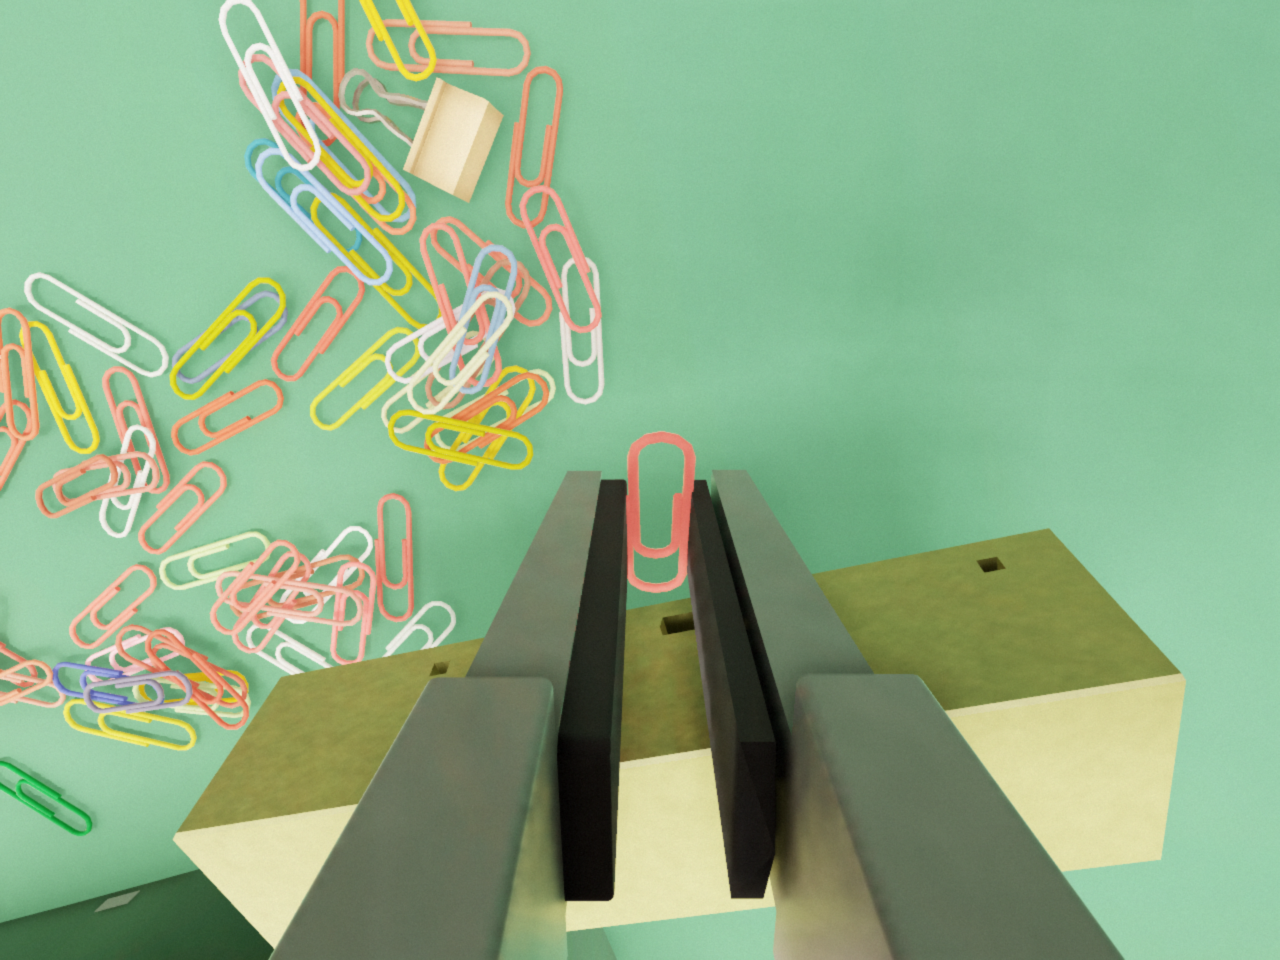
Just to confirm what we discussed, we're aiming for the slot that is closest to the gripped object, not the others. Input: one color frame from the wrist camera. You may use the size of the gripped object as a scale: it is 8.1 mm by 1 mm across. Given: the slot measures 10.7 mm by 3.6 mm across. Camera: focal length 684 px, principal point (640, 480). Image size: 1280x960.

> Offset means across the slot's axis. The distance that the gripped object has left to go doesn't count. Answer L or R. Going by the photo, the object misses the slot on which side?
L
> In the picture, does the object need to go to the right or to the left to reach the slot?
It needs to go to the right.
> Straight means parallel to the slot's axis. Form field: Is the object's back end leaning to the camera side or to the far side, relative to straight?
The back end leans 19° to the camera side.
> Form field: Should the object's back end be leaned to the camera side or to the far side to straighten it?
The back end should be leaned 19° to the far side.
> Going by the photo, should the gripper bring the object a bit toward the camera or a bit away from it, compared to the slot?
A bit toward the camera, 1 mm.
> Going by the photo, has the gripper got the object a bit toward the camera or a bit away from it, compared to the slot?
A bit away from the camera, 1 mm.
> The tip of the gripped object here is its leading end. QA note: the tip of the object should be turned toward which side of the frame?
Right
